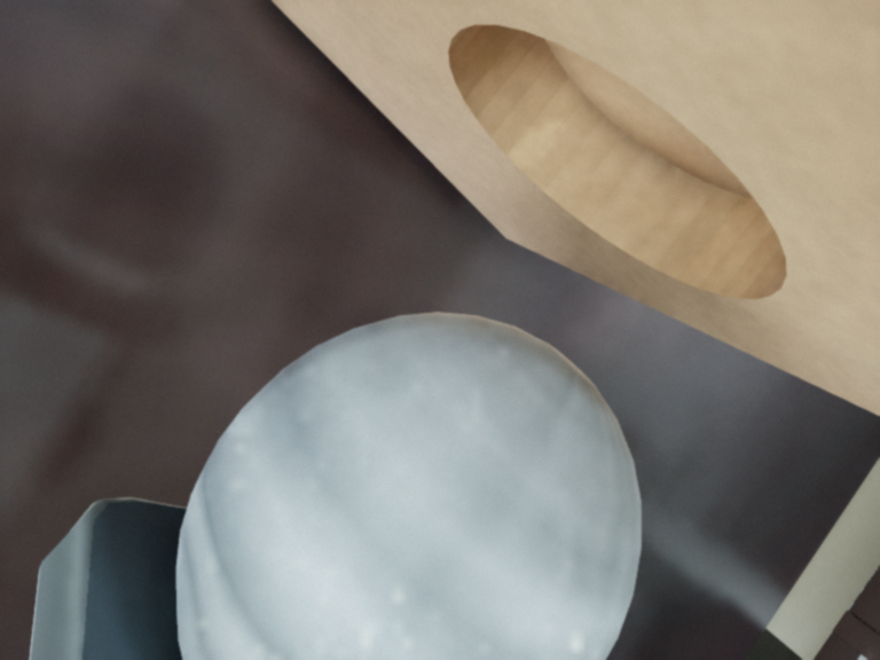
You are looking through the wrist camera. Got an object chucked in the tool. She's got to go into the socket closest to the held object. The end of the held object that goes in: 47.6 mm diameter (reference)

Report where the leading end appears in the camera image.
(571, 365)

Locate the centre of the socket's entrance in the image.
(602, 175)

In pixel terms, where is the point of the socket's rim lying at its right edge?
(767, 297)

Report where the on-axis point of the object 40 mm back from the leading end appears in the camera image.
(364, 586)

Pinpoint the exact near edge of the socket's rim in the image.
(644, 94)

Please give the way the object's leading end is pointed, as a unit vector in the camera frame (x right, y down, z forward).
[0.65, -0.74, -0.18]

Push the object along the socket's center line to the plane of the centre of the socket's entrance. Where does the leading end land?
(683, 224)

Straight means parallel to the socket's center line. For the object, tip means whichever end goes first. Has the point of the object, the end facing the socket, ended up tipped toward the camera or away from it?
Toward the camera

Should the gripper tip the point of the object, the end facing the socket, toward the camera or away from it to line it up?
Away from it

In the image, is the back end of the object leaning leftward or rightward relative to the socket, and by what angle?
Leftward, 4°

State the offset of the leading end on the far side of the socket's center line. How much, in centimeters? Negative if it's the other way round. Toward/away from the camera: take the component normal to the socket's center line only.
-0.3
